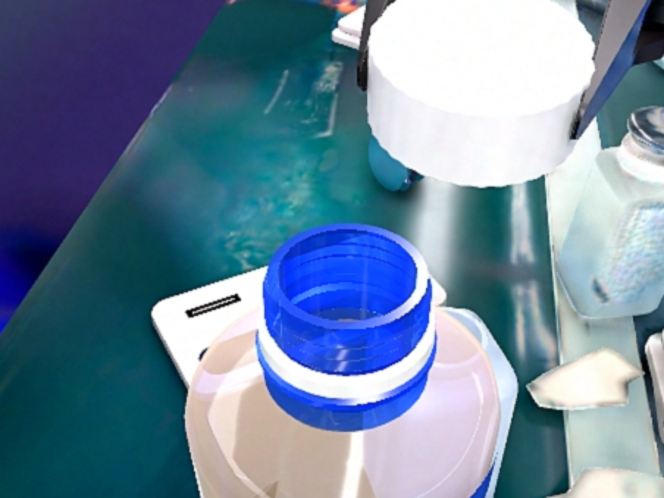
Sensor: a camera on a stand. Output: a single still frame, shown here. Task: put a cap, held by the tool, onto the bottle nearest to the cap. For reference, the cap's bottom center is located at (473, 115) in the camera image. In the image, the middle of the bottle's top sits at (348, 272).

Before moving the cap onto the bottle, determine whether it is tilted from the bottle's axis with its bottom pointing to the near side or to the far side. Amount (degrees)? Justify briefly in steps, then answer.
Bottom at (473, 115)
10 mm back along its center line: (480, 66)
If it were straight, that would be at (481, 61)
The difference has a component of 4.0 px to the near side
At about 2.76 px/mm, that's 4.0 / 2.76 = 1.4 mm
Its top leans asin(1.4 / 10) = 8° that way, so its bottom points to the far side
=> 8 deg to the far side

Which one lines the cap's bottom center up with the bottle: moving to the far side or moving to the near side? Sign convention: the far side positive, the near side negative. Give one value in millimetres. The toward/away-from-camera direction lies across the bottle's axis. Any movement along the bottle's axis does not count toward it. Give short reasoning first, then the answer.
Bottom at (473, 115), bottle at (348, 272)
Gap along the axis ≈ 29.3 mm
Pushed straight on, it lands at (456, 246)
Its miss has a component of 34.2 px to the far side
Scale that way ≈ 3.35 px/mm
Offset = 34.2 / 3.35 = 10.2 mm
=> -10.2

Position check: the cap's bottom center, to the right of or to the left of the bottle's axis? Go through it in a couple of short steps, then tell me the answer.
Bottom at (473, 115), bottle at (348, 272)
Gap along the axis ≈ 29.3 mm
Pushed straight on, it lands at (456, 246)
Its miss has a component of 105.2 px right
Scale that way ≈ 5.22 px/mm
Offset = 105.2 / 5.22 = 20.2 mm
=> right

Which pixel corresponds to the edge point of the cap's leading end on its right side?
(580, 122)

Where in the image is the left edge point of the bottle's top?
(267, 265)
